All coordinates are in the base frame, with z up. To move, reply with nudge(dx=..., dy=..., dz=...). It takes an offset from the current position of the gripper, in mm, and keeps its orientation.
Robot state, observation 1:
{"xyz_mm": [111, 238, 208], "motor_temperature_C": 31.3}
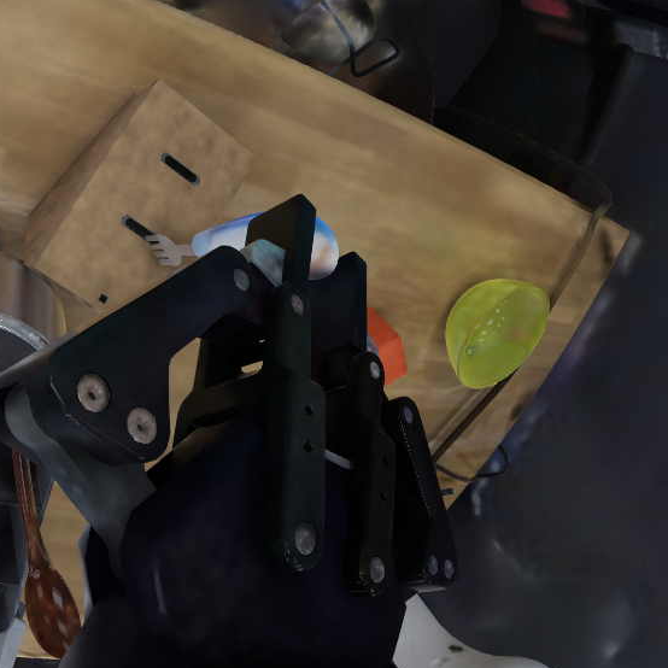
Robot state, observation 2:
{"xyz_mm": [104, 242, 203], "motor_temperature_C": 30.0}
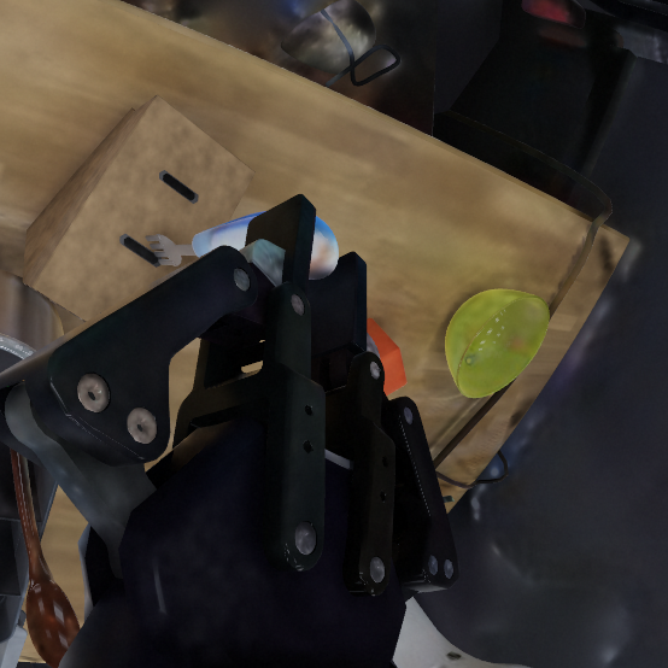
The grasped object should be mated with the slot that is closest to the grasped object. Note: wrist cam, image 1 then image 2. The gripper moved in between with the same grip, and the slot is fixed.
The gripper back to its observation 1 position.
nudge(dx=7, dy=-4, dz=5)
